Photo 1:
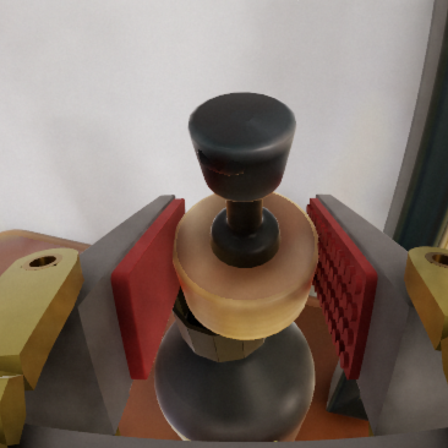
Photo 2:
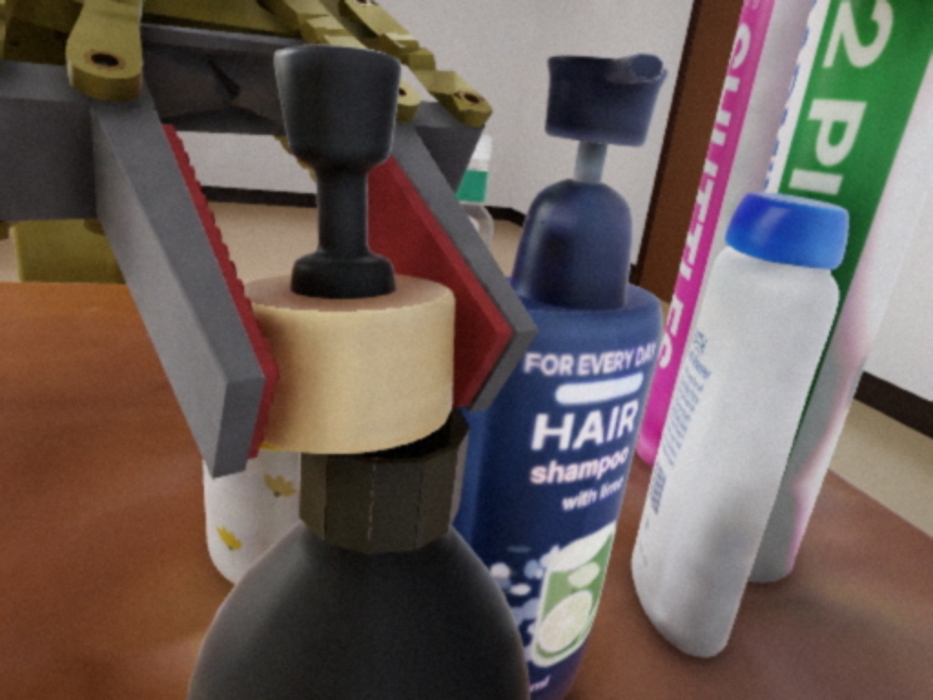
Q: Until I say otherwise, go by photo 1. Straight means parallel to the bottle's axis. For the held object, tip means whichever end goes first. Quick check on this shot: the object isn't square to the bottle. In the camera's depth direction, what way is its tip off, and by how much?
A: Away from the camera, 7°

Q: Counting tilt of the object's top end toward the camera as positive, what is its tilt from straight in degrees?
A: 7°

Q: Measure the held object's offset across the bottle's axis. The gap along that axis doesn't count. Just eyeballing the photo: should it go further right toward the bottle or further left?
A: It should go further left.
